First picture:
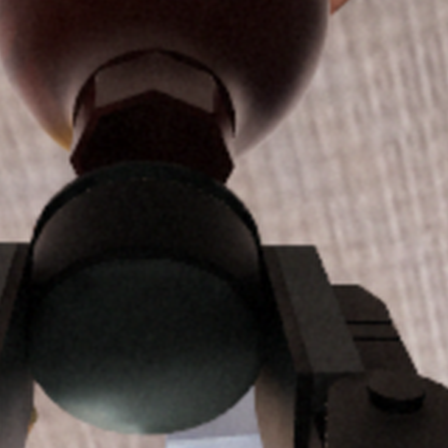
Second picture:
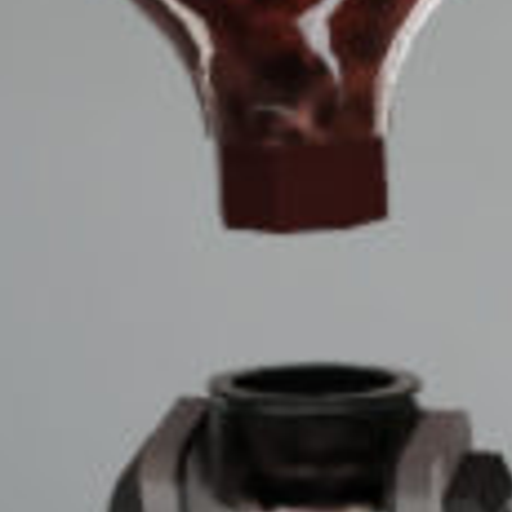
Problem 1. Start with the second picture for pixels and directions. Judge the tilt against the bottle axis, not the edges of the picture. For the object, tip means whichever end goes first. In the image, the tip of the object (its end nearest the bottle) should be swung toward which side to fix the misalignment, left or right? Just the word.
left
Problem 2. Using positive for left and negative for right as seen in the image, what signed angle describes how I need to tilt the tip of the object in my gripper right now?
3°
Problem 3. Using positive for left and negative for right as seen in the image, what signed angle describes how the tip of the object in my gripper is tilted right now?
-3°
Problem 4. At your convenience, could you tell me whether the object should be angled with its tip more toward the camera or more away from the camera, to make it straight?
Toward
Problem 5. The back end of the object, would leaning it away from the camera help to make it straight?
Yes
